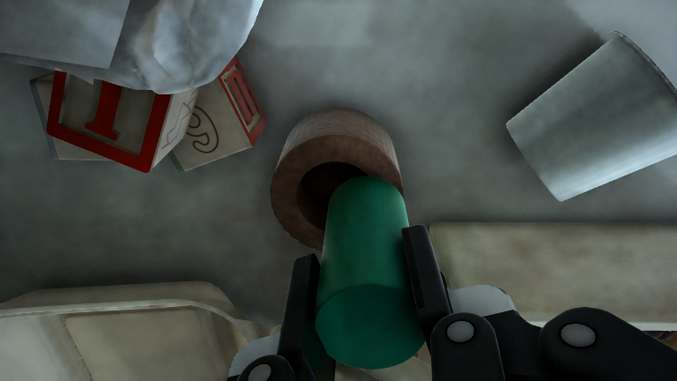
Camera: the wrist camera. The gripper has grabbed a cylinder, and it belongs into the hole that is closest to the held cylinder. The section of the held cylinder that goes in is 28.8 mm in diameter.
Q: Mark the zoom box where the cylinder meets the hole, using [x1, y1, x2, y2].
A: [180, 71, 490, 381]
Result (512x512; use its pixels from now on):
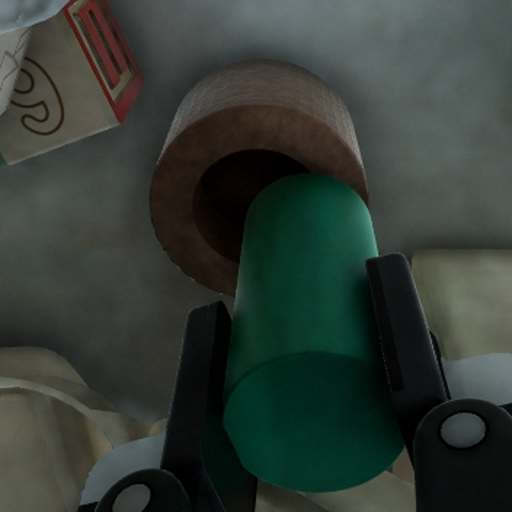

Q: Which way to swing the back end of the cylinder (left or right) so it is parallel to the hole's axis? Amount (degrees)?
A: 0°

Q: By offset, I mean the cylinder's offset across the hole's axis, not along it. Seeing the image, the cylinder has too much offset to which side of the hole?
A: The right

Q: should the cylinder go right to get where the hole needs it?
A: no
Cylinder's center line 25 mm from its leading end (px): (311, 293)
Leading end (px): (308, 229)
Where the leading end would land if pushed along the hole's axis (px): (308, 228)

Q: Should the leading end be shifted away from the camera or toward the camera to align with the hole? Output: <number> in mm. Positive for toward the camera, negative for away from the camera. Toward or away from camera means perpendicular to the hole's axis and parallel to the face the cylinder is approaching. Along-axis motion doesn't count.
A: 4.7

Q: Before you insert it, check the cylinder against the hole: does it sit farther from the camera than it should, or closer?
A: Farther
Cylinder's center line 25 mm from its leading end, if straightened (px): (312, 293)
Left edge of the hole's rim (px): (191, 211)
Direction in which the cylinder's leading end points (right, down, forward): [0.03, -0.46, 0.89]
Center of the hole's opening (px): (259, 210)

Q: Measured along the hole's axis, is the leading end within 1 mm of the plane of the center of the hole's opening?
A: Yes
